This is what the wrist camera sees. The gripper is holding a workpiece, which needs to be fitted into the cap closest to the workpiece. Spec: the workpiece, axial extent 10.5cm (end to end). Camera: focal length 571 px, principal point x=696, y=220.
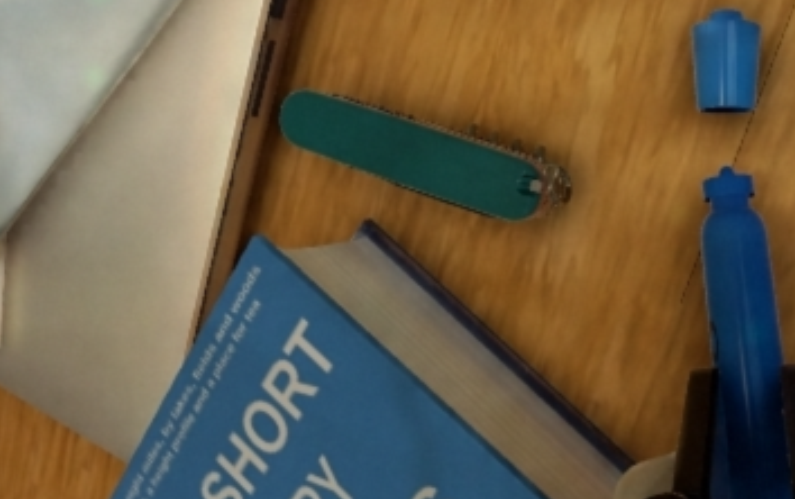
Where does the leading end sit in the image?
x=725, y=165
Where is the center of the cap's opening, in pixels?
x=726, y=110
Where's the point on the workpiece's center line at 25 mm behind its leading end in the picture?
x=736, y=264
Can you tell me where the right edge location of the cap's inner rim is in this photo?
x=752, y=110
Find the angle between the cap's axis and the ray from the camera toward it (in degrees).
84
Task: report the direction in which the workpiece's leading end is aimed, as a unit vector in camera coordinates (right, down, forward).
[-0.11, -0.99, 0.11]
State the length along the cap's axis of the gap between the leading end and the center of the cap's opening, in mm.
15
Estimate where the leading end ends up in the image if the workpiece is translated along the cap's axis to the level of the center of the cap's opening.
x=725, y=106
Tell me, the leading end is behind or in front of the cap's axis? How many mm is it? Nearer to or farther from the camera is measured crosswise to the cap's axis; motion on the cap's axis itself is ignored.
Unclear from this view: probably between 11 mm in front and 12 mm behind. I'd look again from closer, or from another side.
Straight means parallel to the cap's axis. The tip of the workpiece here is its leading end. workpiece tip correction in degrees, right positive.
6
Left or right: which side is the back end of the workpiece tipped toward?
Right
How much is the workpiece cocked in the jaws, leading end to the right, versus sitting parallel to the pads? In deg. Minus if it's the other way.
-1
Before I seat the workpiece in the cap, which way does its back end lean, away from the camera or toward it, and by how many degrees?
Toward the camera, by 11 degrees.
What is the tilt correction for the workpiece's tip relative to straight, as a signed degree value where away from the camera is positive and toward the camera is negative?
-11°
